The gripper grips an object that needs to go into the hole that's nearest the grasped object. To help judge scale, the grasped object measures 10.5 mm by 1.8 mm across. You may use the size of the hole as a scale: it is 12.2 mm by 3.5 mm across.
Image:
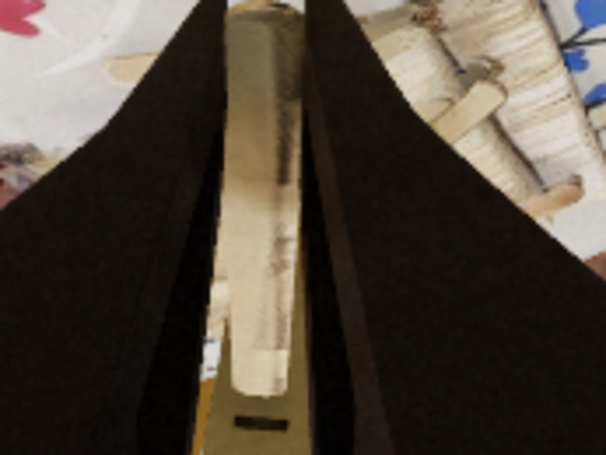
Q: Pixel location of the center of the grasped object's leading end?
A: (259, 392)

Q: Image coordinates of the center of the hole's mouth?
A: (260, 423)

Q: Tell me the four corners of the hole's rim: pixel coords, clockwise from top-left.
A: (233, 415), (289, 419), (288, 432), (231, 427)

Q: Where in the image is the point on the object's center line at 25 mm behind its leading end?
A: (260, 348)

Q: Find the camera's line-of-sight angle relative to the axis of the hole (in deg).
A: 28°

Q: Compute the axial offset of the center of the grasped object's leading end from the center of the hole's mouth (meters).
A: 0.0208 m

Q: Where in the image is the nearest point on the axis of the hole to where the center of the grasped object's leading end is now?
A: (259, 381)

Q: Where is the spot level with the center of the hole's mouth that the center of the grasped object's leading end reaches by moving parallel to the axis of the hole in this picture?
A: (260, 434)

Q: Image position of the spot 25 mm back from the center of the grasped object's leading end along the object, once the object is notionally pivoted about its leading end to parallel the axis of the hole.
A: (257, 331)

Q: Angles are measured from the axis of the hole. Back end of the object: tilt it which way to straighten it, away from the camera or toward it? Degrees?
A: Away from the camera, 9°

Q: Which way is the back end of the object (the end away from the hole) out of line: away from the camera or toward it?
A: Toward it

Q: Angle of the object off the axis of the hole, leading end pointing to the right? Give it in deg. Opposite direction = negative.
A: -1

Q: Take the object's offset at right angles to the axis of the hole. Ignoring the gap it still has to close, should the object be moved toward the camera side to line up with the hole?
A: No
